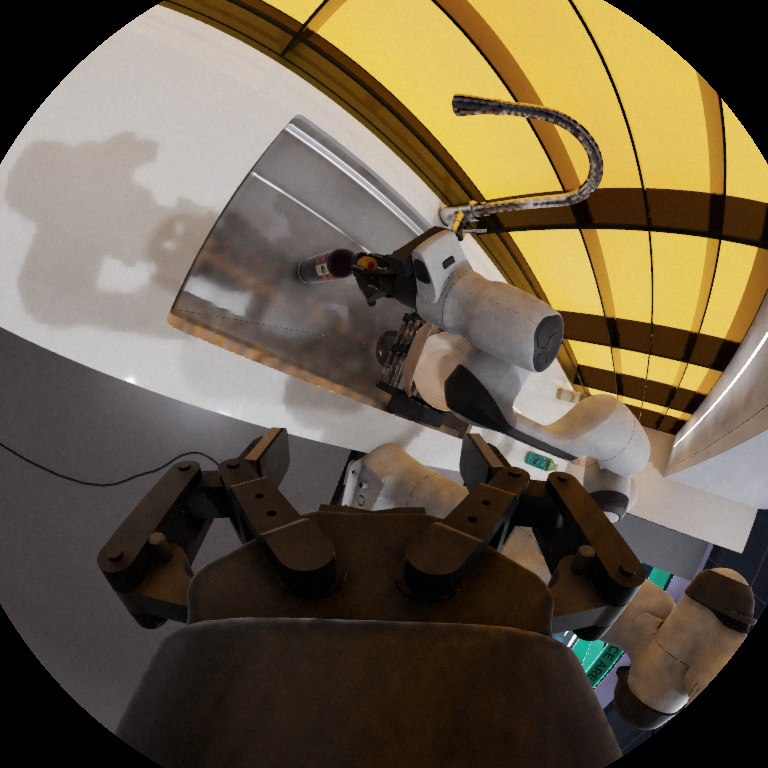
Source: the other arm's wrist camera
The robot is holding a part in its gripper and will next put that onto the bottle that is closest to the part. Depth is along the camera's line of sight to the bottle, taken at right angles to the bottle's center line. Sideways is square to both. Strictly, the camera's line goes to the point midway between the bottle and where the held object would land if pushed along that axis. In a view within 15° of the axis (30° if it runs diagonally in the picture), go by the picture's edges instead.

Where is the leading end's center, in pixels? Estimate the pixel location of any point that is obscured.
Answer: [364, 265]
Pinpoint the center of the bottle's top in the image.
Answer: [363, 259]
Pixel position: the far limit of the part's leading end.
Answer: [372, 264]
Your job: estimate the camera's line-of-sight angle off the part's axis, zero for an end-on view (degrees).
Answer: 31°
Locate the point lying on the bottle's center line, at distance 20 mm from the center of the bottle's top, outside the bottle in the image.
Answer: [370, 257]
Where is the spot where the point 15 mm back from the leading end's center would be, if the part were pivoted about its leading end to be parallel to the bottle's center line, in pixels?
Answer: [370, 264]
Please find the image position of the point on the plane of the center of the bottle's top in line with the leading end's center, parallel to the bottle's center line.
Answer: [362, 265]
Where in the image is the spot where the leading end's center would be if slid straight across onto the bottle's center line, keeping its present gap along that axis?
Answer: [365, 258]
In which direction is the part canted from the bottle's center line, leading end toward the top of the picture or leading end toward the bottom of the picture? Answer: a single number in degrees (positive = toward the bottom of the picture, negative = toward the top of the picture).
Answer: -7
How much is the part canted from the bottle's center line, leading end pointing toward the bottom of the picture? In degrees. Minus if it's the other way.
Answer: -7
